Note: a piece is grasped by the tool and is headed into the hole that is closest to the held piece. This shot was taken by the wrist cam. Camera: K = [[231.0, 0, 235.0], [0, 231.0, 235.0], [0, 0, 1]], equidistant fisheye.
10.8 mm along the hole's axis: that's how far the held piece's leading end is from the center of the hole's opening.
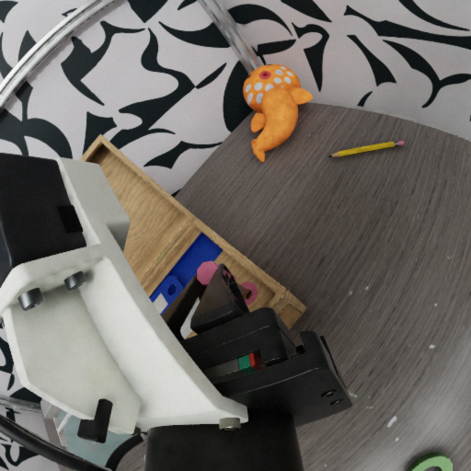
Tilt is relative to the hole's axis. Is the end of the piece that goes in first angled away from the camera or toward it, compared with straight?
away

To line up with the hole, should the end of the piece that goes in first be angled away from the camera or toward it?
toward

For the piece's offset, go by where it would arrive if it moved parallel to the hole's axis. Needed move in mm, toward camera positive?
-3 mm

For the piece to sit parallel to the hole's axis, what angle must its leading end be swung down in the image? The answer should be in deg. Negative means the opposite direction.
1

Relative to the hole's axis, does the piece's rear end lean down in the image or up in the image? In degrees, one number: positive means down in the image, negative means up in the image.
1

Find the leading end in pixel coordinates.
(243, 291)

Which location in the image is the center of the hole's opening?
(246, 293)

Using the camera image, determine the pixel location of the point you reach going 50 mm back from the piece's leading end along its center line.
(214, 276)

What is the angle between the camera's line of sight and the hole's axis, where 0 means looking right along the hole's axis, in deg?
30°

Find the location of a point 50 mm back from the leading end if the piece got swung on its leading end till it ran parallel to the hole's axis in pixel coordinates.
(209, 271)

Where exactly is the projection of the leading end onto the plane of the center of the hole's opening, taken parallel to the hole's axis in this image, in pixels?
(248, 294)
